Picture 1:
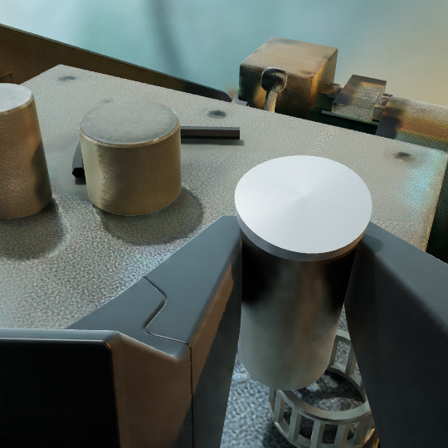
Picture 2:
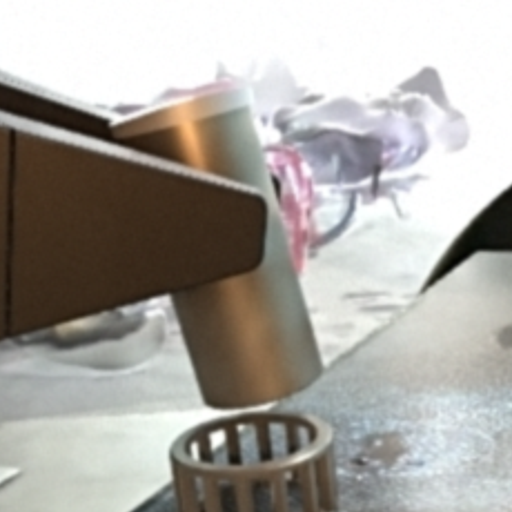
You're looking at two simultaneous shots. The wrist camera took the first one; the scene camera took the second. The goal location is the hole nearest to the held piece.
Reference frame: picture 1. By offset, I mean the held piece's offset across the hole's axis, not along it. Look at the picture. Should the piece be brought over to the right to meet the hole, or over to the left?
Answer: right

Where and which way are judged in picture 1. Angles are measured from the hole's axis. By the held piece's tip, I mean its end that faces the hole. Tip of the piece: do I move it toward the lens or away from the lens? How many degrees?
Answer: Toward the lens, 10°

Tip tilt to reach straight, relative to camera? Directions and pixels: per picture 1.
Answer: 10° toward the camera.
